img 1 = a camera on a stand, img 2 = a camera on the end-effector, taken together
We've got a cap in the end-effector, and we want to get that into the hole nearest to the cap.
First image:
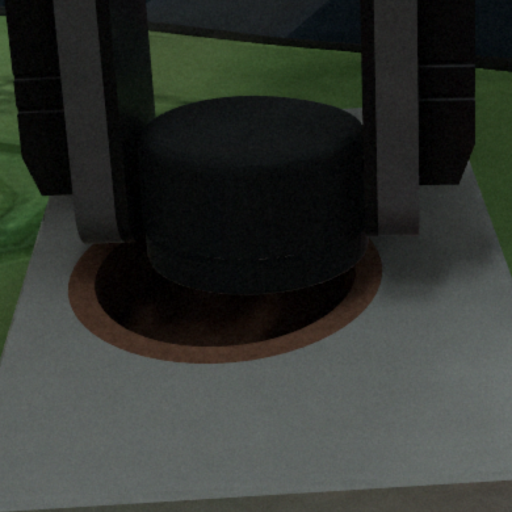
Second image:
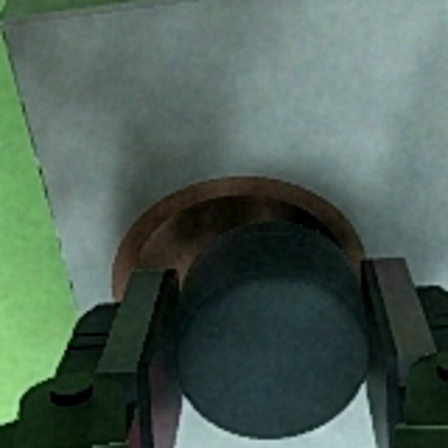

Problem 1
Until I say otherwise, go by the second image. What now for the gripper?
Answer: Swing the cap's tail end 7° away from the camera, pivoting on its leading end. Shift the cap 4.7 mm left. Then guide it straight in.
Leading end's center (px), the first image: [259, 250]
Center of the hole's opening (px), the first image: [226, 271]
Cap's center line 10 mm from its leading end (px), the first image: [255, 180]
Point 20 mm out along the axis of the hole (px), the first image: [215, 137]
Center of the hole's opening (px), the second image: [241, 283]
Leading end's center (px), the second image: [270, 298]
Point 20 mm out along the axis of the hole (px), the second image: [242, 368]
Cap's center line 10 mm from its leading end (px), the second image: [272, 333]
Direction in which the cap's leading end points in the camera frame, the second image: [-0.09, -0.34, 0.94]
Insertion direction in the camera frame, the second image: [-0.09, -0.44, 0.89]
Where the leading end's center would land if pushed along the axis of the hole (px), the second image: [269, 284]
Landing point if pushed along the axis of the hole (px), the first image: [260, 273]
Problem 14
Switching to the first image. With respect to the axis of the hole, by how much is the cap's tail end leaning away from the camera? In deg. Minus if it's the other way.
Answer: 7
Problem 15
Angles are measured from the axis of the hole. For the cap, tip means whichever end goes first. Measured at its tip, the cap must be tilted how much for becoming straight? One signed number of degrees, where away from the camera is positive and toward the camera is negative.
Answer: +7°
